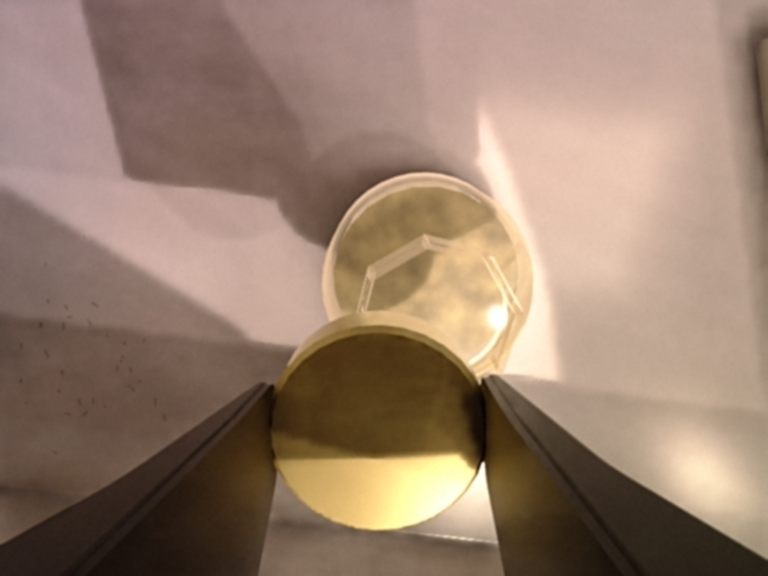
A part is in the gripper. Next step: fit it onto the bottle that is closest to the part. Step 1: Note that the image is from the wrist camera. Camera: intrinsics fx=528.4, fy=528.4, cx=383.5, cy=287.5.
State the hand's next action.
Tilt the part's back end 4 degrees away from the viewer, pivoting on its leading end. Shift the part 11.9 mm to the right and 13.6 mm toward the viewer. Then slide it straight on.
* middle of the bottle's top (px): [437, 325]
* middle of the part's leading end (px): [379, 408]
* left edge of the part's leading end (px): [278, 416]
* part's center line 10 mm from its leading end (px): [377, 435]
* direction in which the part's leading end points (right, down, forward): [0.02, -0.21, 0.98]
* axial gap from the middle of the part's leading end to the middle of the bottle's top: 4.3 mm
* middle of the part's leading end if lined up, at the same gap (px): [439, 333]
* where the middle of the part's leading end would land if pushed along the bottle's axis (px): [379, 397]
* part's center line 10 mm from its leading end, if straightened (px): [378, 439]
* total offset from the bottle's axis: 18.1 mm
